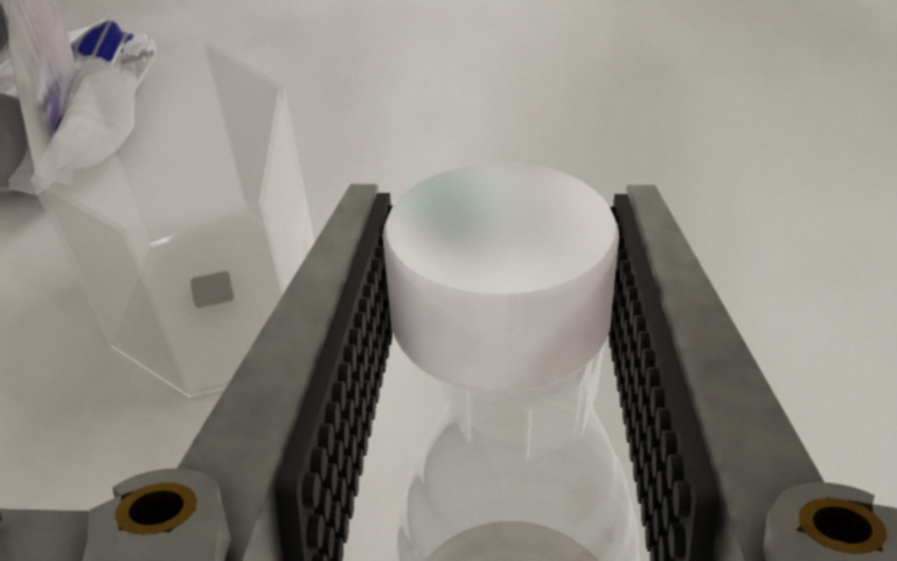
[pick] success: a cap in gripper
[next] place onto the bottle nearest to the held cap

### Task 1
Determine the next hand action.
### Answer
Swing the cap's top 10° toward the viewer, pivoting on its lower end. Move the cap 3.6 mm to the right and 8.3 mm away from the viewer. Then guide it straight on.
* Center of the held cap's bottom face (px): (500, 321)
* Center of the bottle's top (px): (521, 343)
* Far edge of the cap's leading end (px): (503, 257)
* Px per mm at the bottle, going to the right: 5.9
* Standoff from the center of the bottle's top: 15.9 mm
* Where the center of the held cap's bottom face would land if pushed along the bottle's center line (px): (498, 382)
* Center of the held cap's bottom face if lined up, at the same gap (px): (524, 281)
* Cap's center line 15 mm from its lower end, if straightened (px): (501, 254)
